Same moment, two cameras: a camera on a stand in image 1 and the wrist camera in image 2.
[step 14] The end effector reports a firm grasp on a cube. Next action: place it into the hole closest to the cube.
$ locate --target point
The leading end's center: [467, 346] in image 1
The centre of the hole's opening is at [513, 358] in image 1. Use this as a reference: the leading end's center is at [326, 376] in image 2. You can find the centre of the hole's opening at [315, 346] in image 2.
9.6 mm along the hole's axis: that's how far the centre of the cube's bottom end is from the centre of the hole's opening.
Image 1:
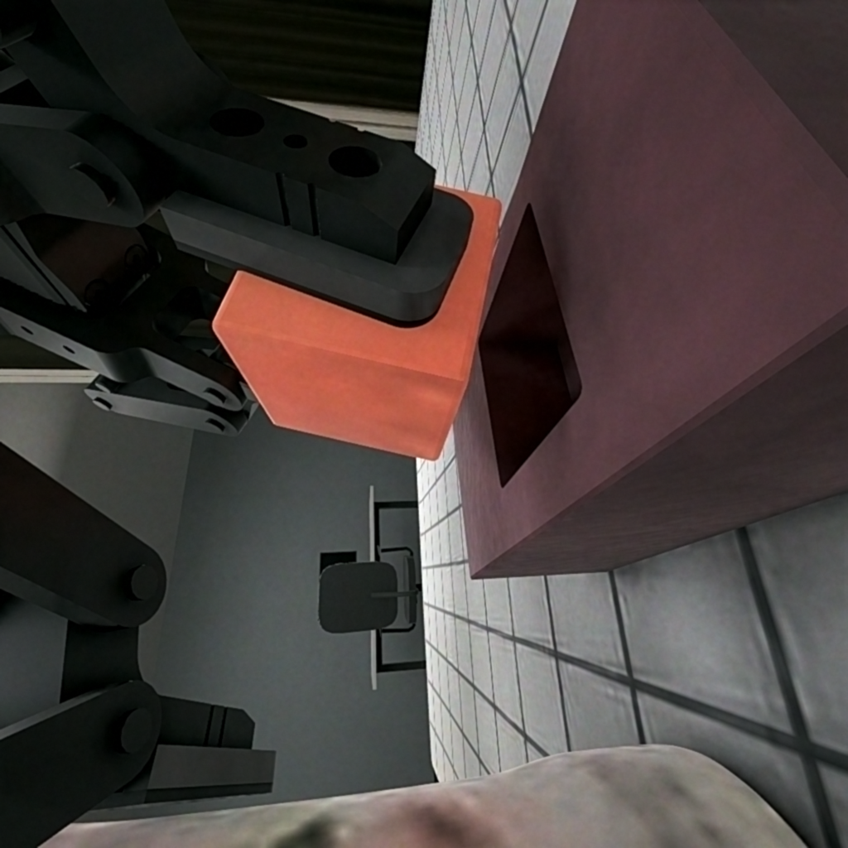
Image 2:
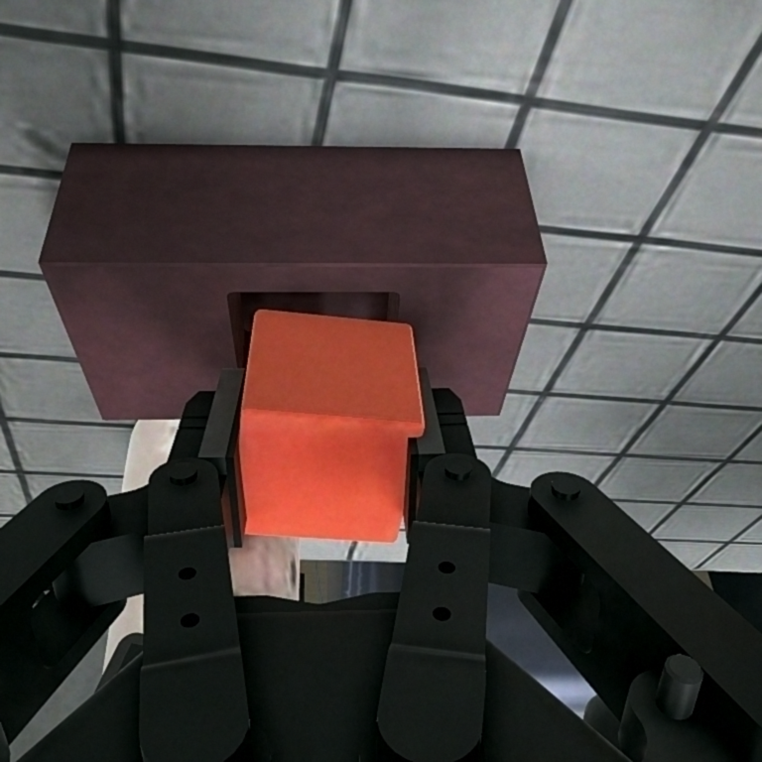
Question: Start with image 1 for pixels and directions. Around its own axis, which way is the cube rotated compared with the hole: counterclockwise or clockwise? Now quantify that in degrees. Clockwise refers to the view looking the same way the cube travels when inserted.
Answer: Clockwise, 6°
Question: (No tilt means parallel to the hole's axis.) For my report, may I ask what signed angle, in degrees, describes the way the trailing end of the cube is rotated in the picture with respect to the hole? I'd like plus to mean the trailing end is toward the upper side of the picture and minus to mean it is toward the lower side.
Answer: +12°
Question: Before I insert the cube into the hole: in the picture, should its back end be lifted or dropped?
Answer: Dropped
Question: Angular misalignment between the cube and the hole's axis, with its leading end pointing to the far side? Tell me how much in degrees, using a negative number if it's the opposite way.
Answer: -10
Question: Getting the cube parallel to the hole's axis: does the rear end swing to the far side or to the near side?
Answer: Near side
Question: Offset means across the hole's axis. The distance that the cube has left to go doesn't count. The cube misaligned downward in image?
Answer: No
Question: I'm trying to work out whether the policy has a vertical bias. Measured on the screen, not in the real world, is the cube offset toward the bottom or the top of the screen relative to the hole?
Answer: Top
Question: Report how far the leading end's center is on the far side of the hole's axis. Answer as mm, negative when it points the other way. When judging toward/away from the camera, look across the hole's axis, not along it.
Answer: -1.7
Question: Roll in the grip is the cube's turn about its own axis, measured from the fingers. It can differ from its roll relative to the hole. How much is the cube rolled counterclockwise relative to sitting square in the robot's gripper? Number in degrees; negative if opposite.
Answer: -7
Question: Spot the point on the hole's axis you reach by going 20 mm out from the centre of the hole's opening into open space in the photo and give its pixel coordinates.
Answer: [409, 356]
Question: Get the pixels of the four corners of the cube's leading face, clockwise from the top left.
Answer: [505, 195], [467, 386], [437, 464], [467, 324]
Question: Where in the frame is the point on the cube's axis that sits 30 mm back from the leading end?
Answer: [308, 309]
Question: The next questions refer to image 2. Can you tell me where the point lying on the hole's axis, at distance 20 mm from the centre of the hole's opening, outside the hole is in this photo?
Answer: [315, 415]
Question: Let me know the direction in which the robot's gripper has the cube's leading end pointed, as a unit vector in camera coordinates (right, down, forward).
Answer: [-0.05, -0.62, 0.78]
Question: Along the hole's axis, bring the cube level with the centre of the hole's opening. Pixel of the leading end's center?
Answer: [326, 345]
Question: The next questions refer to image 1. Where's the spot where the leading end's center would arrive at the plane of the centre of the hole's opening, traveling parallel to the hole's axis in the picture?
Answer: [517, 347]
